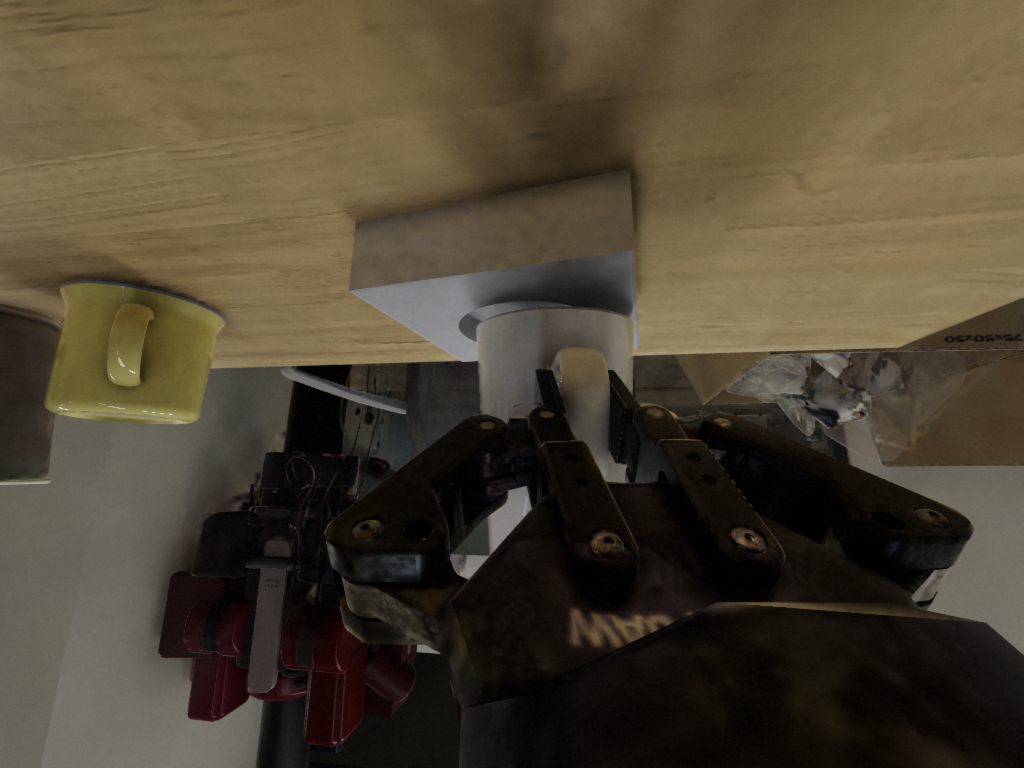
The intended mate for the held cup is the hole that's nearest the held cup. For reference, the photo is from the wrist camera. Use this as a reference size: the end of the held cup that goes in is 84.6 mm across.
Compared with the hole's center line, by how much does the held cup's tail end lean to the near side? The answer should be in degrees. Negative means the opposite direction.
-6

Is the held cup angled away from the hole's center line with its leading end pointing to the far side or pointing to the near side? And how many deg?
near side, 6°

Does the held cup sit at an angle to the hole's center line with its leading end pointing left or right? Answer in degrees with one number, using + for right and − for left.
-1

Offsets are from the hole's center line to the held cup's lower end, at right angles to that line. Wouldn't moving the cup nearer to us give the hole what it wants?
No

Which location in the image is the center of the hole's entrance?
(528, 329)

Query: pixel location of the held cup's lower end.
(553, 328)

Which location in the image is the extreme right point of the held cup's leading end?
(632, 326)

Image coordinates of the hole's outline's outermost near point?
(526, 301)

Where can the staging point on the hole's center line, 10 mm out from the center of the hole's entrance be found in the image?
(528, 345)

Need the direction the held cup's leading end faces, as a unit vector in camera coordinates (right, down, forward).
[-0.01, -0.99, 0.11]

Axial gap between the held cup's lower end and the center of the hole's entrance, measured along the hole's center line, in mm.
8.8 mm

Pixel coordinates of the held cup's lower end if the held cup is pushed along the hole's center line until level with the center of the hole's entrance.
(553, 313)

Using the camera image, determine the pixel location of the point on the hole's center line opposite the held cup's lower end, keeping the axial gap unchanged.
(528, 343)
